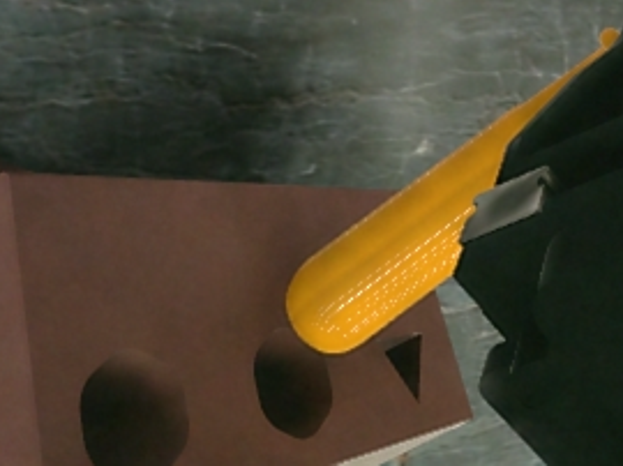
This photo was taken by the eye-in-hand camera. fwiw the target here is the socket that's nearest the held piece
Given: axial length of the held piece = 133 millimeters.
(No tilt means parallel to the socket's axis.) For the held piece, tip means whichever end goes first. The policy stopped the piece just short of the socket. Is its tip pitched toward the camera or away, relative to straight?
Its tip is pitched toward the camera.
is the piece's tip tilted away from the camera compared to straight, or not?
no
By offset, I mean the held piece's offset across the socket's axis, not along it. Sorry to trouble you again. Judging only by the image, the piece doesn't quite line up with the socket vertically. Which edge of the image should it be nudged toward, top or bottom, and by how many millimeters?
Bottom, 7.6 mm
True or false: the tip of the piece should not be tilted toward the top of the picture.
False
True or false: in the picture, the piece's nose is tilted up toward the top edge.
False
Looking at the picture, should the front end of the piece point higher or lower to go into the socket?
higher
